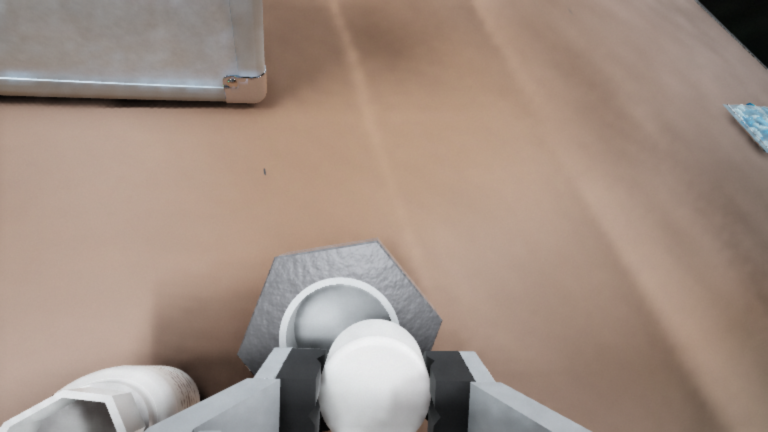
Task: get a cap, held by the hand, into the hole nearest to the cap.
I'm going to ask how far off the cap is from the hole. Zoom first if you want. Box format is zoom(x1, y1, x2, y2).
zoom(230, 172, 490, 432)
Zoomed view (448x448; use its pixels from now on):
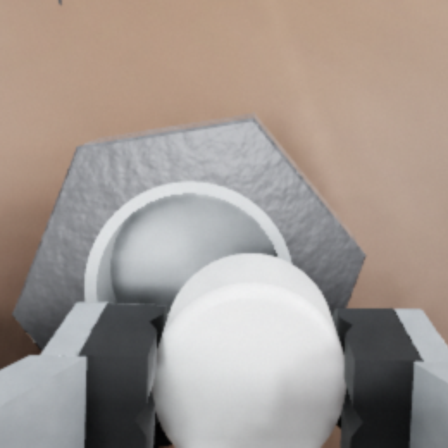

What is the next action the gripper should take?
Shift the cap 11.9 mm left and 6.5 mm toward the camera. Then slide it straight in.

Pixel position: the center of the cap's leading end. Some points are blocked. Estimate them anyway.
(249, 335)

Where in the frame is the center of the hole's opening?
(189, 286)

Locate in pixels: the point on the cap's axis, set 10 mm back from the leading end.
(249, 368)

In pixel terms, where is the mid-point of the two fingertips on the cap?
(249, 341)

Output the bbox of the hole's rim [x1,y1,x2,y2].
[96, 193, 282, 379]

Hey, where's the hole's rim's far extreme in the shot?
(174, 378)

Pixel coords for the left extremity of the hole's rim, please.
(97, 272)

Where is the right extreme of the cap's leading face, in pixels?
(331, 347)

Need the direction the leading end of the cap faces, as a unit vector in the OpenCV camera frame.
[-0.03, -0.01, 1.00]

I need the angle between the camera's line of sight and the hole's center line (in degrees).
23

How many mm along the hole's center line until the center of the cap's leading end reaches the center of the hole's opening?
1.0 mm

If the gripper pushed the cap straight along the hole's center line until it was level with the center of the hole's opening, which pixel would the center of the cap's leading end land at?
(249, 332)

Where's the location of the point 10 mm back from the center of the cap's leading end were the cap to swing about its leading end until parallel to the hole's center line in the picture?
(248, 368)

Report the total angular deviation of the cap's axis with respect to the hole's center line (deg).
1
